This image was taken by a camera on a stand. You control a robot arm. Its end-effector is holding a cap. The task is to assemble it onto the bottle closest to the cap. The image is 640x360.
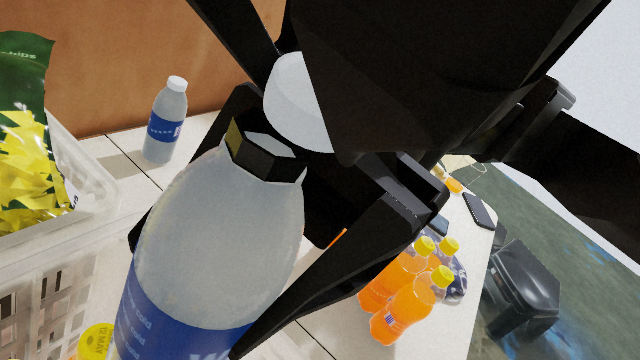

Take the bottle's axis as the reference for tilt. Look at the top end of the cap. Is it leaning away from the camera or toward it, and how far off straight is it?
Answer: Toward the camera, 12 degrees
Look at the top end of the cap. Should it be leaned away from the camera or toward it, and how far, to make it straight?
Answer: Away from the camera, 12 degrees
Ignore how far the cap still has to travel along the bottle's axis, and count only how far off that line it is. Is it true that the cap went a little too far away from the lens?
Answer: Yes
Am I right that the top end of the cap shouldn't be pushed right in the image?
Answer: No
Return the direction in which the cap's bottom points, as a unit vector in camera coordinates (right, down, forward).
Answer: [-0.35, 0.61, 0.71]
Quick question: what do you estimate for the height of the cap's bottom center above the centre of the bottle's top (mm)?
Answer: 6.2 mm
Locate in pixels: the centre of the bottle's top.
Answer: (276, 132)
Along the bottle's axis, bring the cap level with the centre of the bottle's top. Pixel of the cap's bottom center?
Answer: (303, 131)
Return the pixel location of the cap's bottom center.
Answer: (312, 114)
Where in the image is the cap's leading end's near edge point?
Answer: (298, 146)
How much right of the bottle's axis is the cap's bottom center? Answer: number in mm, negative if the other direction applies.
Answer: 6.6
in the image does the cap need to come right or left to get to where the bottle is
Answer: left
